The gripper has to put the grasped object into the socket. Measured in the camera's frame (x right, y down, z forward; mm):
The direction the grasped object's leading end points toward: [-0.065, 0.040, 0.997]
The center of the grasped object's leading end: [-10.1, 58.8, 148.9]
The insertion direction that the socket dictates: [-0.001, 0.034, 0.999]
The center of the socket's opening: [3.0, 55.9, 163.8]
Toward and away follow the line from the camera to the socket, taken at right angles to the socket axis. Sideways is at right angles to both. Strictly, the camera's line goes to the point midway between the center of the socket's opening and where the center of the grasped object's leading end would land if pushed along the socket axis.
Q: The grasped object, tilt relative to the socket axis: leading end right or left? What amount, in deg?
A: left, 4°
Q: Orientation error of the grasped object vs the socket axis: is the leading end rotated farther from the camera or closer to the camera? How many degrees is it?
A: farther, 1°
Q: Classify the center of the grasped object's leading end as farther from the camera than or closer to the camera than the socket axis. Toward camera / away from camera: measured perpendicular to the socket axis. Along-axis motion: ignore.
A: farther
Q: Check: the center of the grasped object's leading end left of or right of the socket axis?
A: left
